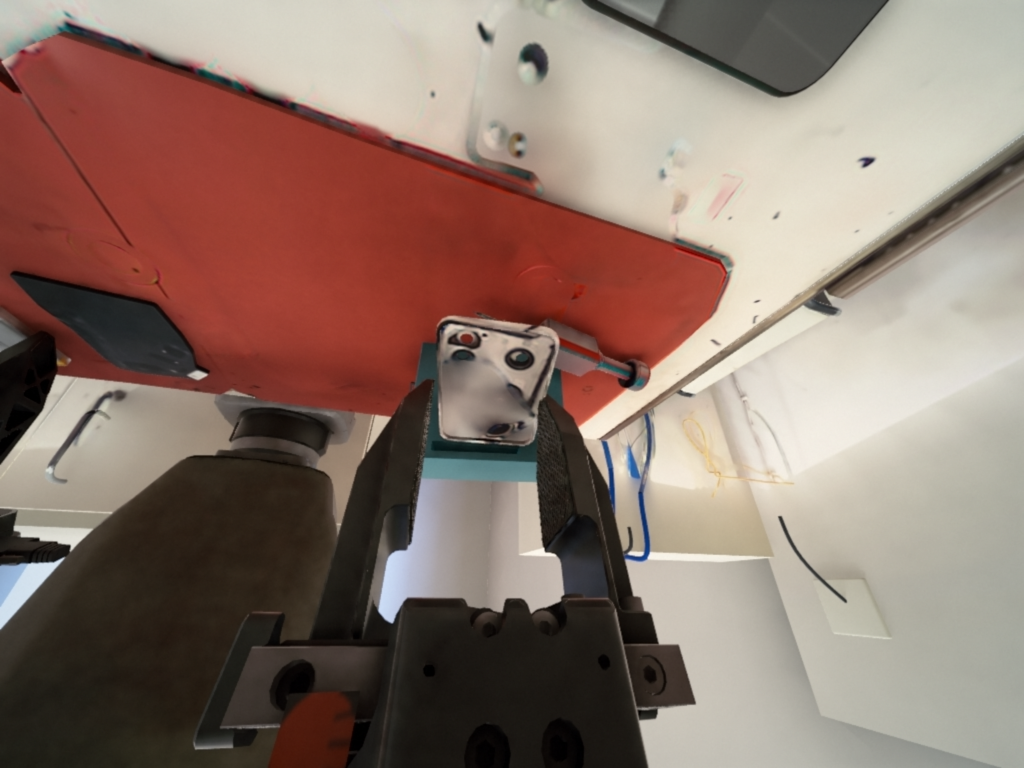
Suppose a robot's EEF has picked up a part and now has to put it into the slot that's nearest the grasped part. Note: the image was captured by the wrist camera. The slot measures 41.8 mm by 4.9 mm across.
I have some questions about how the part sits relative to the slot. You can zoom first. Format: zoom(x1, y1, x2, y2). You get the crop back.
zoom(400, 300, 610, 510)
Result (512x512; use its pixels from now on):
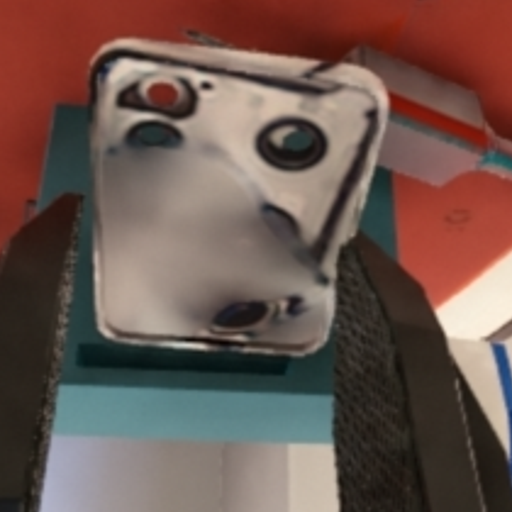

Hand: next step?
Swing the part's rear end 13 deg nearer to the camera, pivoting on its leading end. Shift the part 4.5 mm to the left and 2.0 mm further from the camera. Then guide it straight in.

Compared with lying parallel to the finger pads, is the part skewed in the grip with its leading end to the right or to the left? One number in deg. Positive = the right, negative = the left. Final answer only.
6

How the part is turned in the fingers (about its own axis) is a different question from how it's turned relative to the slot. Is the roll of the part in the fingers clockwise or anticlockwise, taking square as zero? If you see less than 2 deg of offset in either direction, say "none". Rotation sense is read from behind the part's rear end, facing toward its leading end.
Clockwise
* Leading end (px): (211, 343)
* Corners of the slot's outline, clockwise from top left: (77, 342), (293, 352), (293, 376), (74, 366)
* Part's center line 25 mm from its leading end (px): (223, 252)
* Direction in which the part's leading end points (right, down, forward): [-0.13, 0.69, 0.71]
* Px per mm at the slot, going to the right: 5.2
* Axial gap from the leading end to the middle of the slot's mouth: 13.8 mm
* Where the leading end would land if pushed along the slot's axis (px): (208, 370)
